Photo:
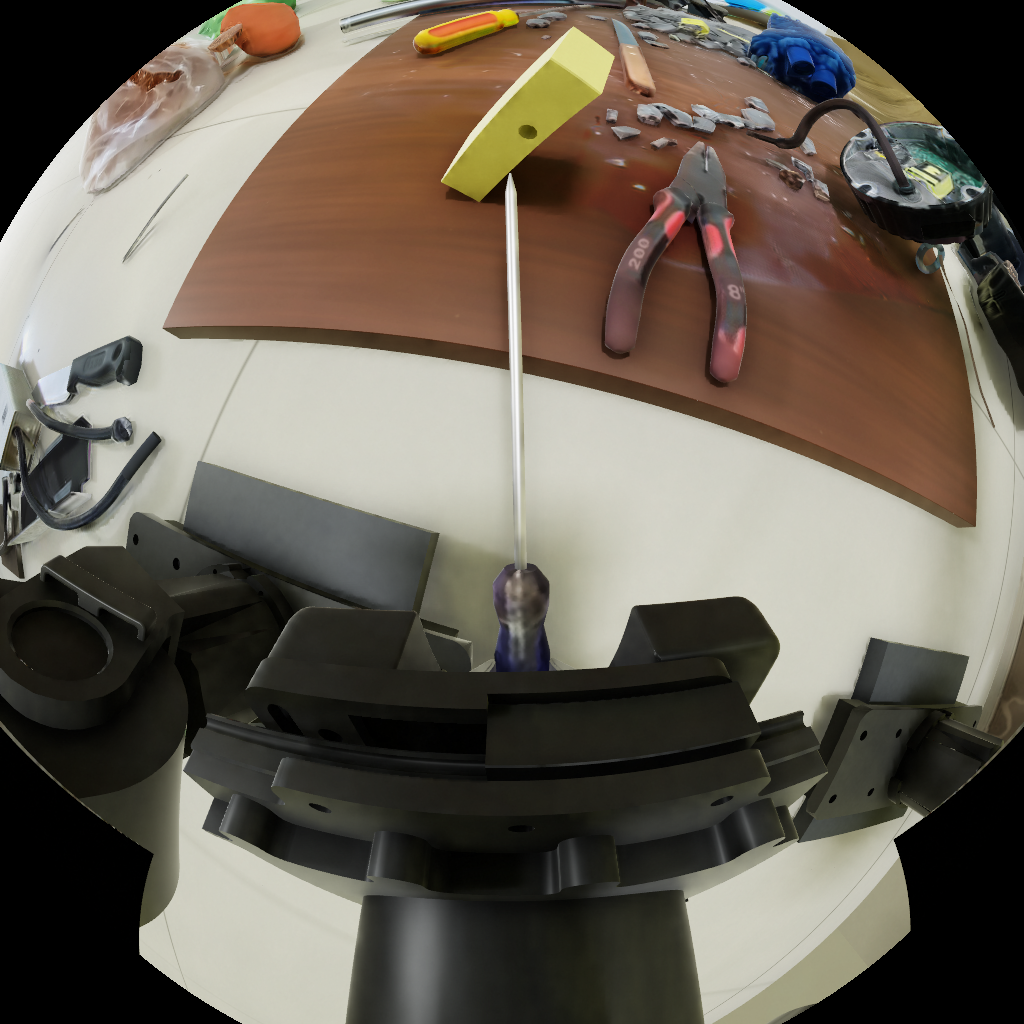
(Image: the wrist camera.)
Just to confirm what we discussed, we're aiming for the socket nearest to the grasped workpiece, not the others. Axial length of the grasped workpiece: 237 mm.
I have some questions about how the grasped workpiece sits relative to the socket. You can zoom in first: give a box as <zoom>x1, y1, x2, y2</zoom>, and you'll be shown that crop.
<zoom>440, 90, 590, 240</zoom>
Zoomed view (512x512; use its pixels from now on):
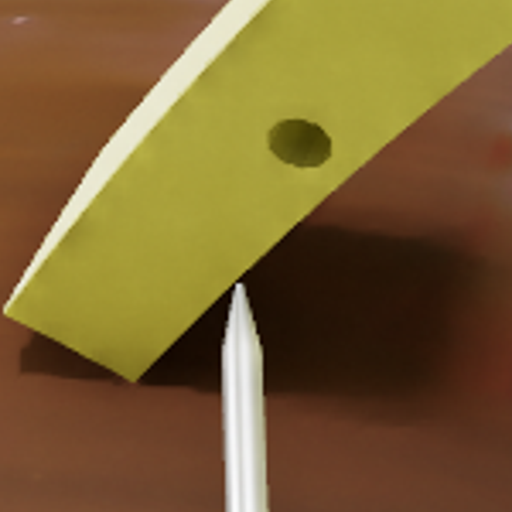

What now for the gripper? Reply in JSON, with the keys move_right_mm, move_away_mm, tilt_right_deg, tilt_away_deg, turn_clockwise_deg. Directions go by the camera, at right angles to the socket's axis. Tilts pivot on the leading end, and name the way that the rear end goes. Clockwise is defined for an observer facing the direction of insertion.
{"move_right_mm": -1.0, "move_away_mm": -1.4, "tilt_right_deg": -19, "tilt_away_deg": -8, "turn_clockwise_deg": 0}

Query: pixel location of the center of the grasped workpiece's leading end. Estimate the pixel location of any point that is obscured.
[239, 285]

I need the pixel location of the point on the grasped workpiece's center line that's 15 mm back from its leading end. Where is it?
[242, 383]

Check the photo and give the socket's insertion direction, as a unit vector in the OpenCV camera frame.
[0.25, -0.97, 0.04]

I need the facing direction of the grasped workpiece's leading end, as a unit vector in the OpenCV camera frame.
[-0.03, -0.98, -0.19]

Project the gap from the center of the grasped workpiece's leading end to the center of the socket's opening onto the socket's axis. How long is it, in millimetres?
31.5 mm

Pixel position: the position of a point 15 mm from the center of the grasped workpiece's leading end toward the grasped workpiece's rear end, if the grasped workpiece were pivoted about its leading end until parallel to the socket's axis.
[203, 361]

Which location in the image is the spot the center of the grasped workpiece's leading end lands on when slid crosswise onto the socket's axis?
[234, 274]

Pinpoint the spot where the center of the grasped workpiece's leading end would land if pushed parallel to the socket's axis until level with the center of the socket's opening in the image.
[303, 154]
